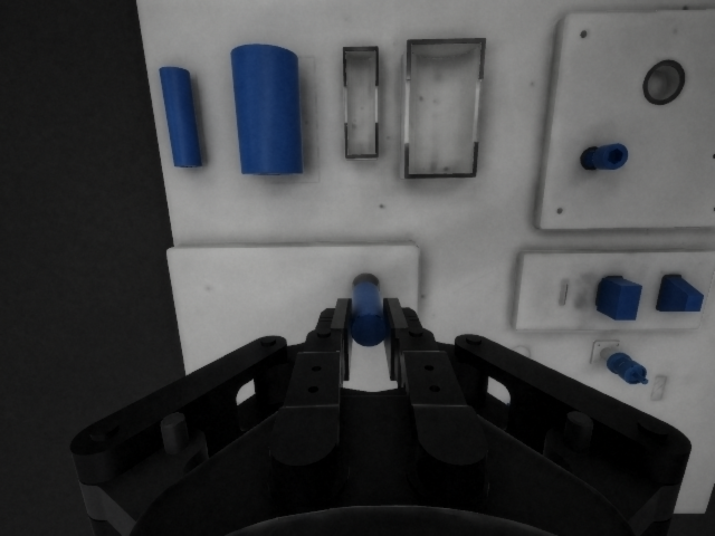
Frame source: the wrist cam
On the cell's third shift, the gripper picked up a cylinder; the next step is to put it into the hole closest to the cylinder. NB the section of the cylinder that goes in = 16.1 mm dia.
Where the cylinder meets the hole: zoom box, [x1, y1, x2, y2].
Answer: [310, 250, 430, 370]
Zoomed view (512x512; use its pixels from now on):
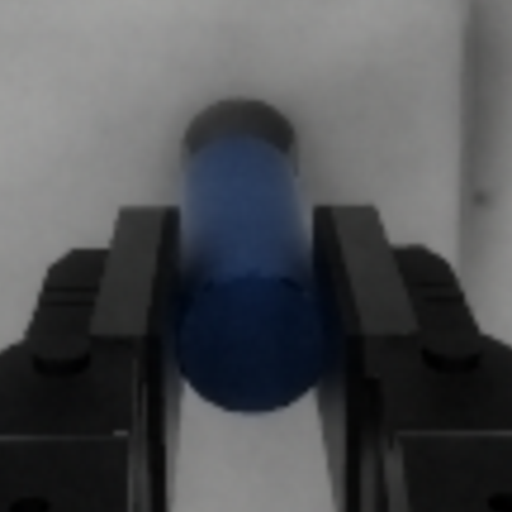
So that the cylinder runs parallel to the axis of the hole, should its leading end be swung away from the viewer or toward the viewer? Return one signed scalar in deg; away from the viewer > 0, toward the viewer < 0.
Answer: -0.7
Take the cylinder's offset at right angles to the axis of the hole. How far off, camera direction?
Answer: 2.3 mm too far from the camera.
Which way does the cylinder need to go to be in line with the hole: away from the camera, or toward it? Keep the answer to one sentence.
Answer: It needs to go toward the camera.
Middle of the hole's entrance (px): [239, 155]
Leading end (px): [239, 190]
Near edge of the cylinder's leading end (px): [237, 133]
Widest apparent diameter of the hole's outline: 118 px
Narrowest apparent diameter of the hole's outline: 111 px
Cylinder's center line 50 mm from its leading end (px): [245, 344]
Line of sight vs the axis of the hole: 17.7 degrees
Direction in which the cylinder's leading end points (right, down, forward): [0.01, -0.24, 0.97]
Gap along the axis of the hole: 0.0082 m
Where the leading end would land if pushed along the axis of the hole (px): [238, 171]
